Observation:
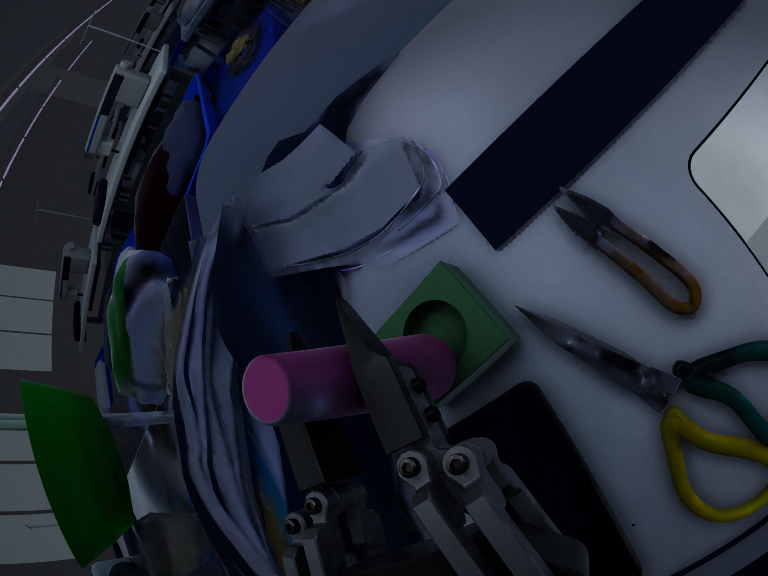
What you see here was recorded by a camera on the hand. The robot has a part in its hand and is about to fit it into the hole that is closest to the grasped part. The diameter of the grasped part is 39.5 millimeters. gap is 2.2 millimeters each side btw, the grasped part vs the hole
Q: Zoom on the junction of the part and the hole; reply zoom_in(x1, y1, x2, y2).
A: zoom_in(220, 180, 570, 530)
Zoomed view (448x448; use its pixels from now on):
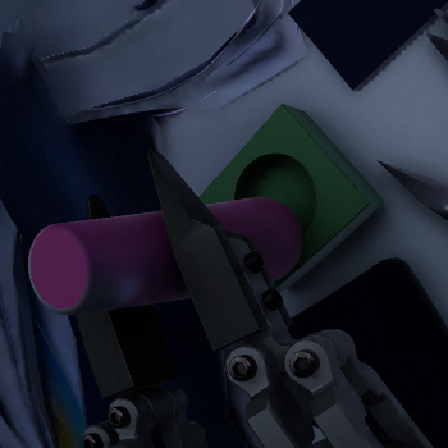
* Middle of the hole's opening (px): (273, 200)
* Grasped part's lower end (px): (260, 240)
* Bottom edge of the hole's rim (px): (278, 246)
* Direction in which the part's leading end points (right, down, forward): [0.42, 0.15, 0.89]
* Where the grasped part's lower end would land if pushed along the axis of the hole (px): (269, 238)
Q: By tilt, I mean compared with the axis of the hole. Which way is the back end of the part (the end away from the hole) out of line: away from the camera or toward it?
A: Toward it
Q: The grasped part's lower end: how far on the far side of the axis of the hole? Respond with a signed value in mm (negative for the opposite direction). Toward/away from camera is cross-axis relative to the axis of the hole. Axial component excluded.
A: 4.3
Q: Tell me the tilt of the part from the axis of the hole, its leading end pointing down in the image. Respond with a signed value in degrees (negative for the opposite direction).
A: 0.9
